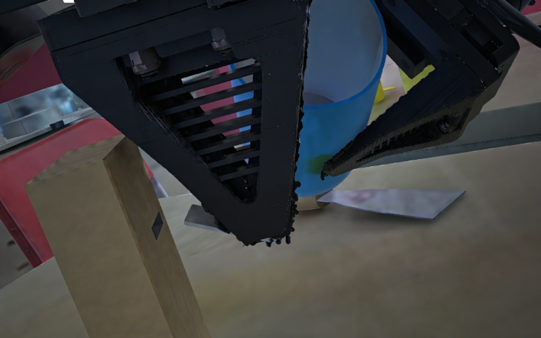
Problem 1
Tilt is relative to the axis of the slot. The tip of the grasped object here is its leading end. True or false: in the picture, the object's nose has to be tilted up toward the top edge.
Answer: False
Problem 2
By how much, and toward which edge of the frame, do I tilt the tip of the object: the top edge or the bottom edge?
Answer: 30° toward the bottom edge
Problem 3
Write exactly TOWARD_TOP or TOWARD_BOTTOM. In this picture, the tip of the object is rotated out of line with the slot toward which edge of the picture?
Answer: TOWARD_TOP
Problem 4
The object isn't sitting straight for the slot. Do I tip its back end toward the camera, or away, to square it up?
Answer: Toward
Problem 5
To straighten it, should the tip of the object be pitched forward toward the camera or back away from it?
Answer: The tip should be pitched back away from the camera.
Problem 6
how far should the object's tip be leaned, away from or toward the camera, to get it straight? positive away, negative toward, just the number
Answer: +3°
